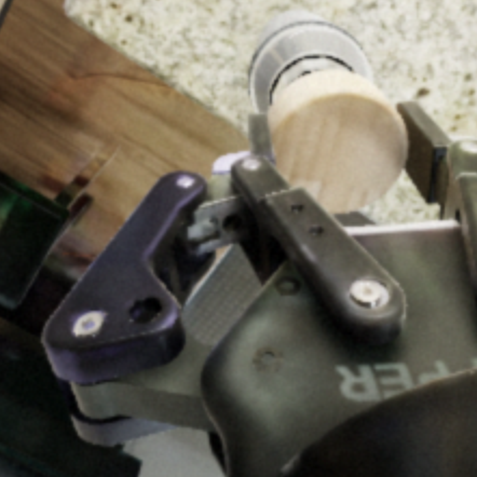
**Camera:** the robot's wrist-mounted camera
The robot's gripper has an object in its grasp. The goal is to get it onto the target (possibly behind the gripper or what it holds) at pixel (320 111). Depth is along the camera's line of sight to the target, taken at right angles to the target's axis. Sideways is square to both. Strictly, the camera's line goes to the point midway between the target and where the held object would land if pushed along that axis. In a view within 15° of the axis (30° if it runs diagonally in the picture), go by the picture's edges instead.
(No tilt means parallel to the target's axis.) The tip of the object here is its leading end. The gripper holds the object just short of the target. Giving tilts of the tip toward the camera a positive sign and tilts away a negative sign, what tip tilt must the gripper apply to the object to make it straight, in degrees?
-8°
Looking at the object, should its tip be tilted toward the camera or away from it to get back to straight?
away
